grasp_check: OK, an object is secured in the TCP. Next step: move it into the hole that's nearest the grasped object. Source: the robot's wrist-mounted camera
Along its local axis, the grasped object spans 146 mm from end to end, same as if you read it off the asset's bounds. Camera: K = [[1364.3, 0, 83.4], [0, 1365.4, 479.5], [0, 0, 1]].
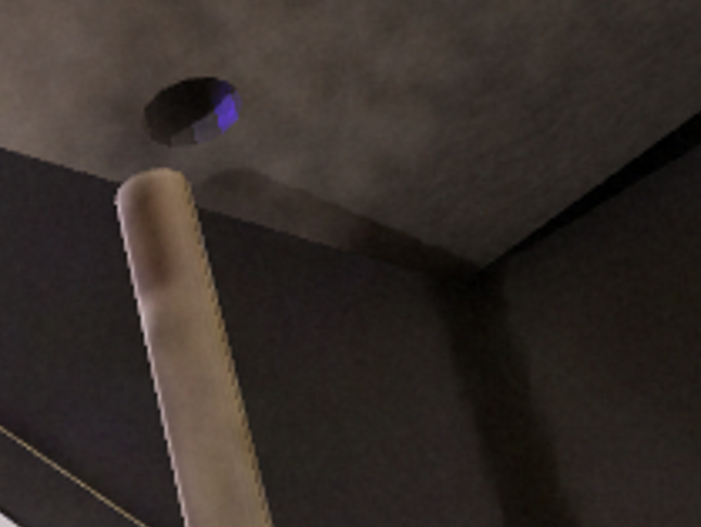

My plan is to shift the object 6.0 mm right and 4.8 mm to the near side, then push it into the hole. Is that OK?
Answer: Yes. It's already straight, so go ahead.
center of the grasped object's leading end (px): [152, 192]
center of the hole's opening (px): [191, 113]
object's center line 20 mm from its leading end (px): [189, 354]
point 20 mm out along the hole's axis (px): [232, 271]
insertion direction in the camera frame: [-0.17, -0.89, 0.42]
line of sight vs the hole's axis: 51.3°
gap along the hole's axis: 4.9 mm
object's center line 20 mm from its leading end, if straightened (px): [189, 352]
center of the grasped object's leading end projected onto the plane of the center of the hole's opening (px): [143, 155]
